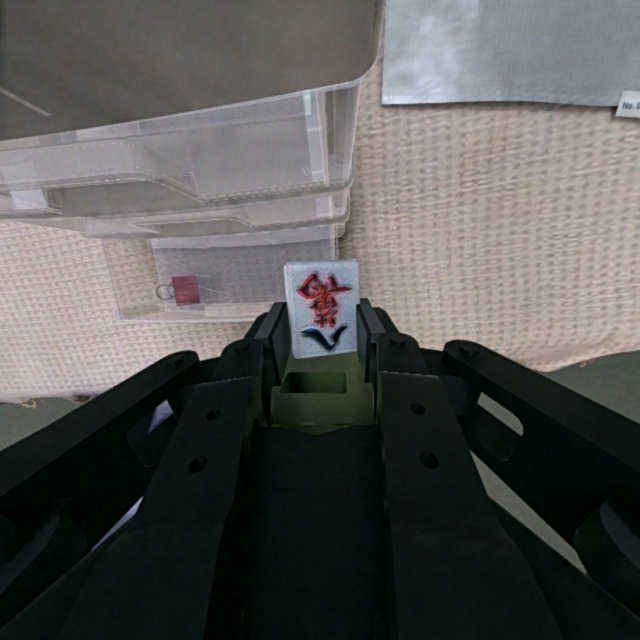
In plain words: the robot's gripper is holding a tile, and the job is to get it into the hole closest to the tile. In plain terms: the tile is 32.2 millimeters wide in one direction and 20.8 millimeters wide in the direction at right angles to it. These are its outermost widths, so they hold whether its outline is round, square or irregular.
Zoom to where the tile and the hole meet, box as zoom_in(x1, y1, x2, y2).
zoom_in(180, 200, 410, 430)
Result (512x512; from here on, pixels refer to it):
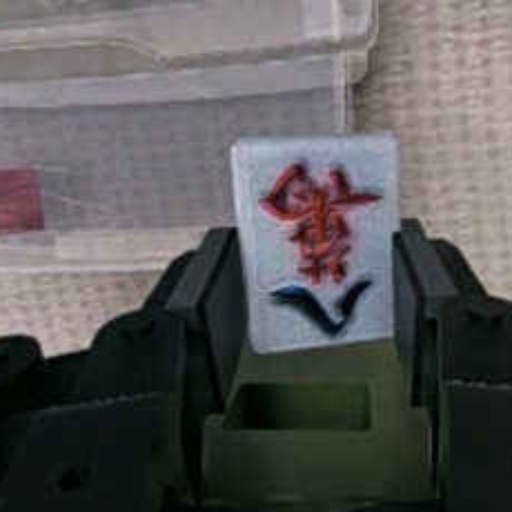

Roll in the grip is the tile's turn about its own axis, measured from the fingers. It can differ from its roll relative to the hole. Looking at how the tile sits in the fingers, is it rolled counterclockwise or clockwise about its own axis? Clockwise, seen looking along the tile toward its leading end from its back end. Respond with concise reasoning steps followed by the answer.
Across its leading end, its midline runs from (249, 340) to (386, 323)
Square in the fingers, that would run from (249, 334) to (391, 328)
So it's rolled about 14° counterclockwise
Final answer: Counterclockwise

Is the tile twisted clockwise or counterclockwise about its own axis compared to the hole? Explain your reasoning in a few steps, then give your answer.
Across its leading end, its midline runs from (249, 340) to (386, 323)
Matched to the hole, that would run from (250, 333) to (391, 330)
So it's rolled about 17° counterclockwise
Final answer: Counterclockwise

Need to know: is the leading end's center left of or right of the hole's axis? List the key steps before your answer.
Leading end at (320, 331), hole at (299, 404)
Gap along the axis ≈ 17.8 mm
Pushed straight in, it lands at (322, 403)
Its miss has a component of 23.1 px right
Scale that way ≈ 4.28 px/mm
Offset = 23.1 / 4.28 = 5.4 mm
Final answer: Right

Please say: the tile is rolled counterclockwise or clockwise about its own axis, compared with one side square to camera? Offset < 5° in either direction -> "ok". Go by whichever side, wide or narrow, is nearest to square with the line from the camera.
Counterclockwise

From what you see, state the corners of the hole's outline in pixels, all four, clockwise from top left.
(241, 383), (369, 383), (372, 431), (218, 429)

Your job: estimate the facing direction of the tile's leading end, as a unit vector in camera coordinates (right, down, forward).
[0.05, 0.98, 0.20]

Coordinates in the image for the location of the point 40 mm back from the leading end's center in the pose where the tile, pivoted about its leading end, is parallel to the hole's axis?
(313, 149)

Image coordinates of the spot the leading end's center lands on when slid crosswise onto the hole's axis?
(296, 332)
